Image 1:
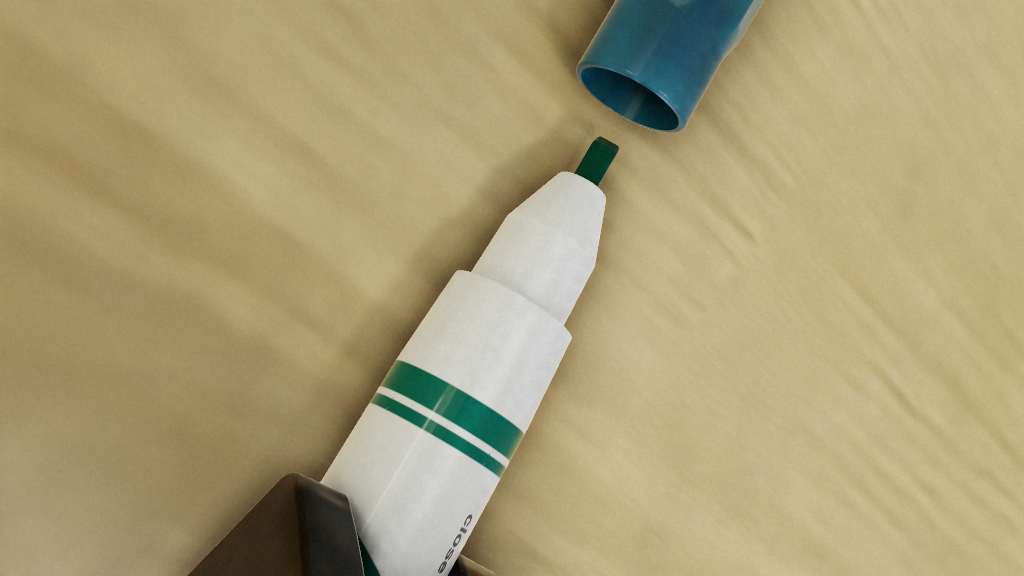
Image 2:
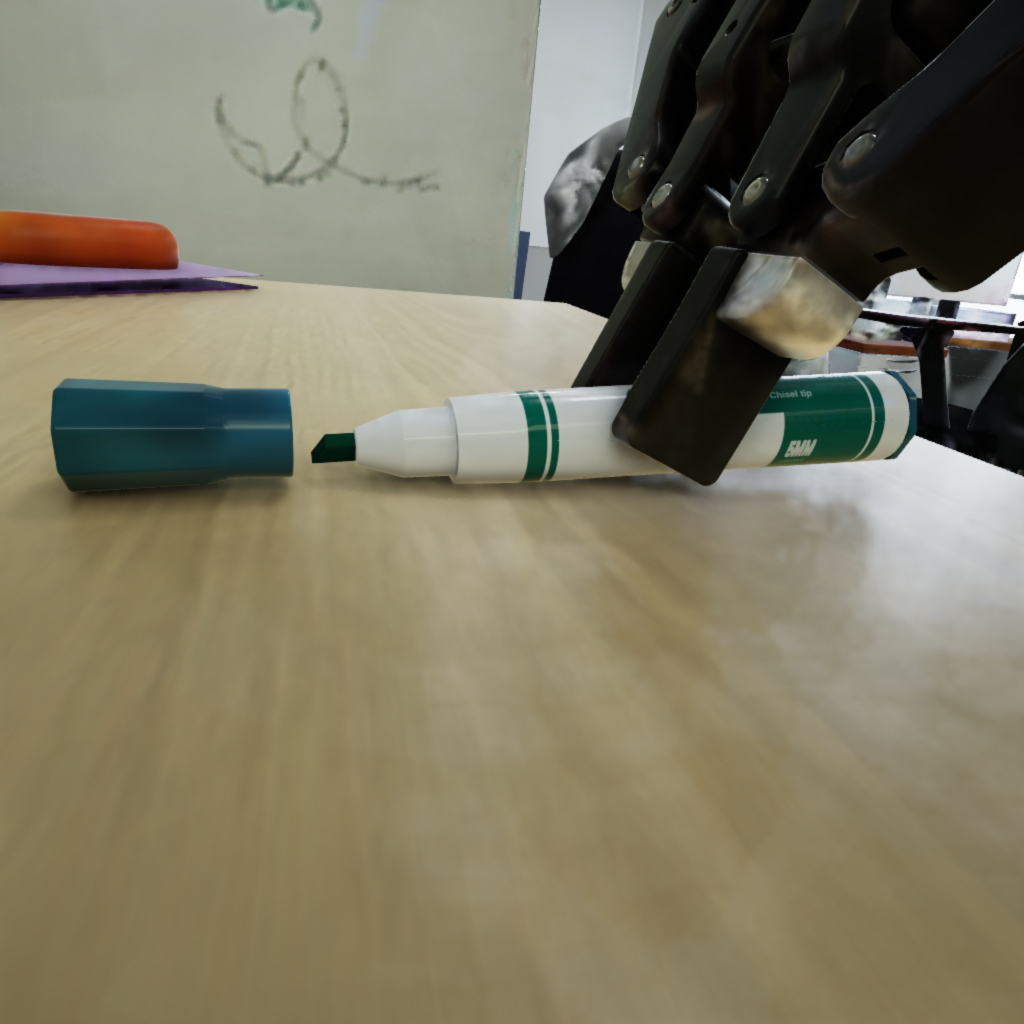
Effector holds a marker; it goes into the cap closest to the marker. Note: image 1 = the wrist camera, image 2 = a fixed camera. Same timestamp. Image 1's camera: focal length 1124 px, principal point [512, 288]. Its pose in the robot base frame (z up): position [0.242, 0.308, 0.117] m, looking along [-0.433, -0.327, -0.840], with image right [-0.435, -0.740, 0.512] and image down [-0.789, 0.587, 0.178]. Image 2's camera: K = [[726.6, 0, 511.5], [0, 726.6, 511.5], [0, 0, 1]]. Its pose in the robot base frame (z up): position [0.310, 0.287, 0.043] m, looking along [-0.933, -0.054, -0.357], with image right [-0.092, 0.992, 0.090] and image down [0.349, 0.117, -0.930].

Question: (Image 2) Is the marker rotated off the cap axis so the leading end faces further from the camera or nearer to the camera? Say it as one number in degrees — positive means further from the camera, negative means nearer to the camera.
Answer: 3

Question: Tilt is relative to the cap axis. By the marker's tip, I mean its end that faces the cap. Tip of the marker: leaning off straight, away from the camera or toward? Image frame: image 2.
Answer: Away

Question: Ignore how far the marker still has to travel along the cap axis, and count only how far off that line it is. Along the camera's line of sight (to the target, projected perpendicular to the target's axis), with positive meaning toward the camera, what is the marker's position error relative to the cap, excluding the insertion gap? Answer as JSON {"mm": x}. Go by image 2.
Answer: {"mm": -4.5}

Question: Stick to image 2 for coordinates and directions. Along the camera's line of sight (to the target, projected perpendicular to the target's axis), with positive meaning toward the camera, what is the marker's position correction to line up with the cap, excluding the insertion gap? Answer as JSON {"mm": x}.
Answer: {"mm": 4.5}

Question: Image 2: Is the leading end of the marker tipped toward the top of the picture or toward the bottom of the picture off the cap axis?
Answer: Down

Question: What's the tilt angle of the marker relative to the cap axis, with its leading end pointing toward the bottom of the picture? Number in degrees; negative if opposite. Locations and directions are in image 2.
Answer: 2
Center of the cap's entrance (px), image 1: [629, 99]
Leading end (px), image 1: [611, 137]
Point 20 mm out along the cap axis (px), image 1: [546, 244]
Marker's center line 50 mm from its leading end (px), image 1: [401, 498]
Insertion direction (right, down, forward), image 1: [0.49, -0.86, 0.13]
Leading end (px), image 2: [311, 452]
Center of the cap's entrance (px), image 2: [290, 432]
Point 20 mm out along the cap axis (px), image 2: [409, 431]
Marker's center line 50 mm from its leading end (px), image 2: [579, 436]
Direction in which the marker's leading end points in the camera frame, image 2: [-0.96, 0.08, -0.26]
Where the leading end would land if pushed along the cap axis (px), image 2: [290, 453]
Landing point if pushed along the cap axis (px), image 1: [624, 114]
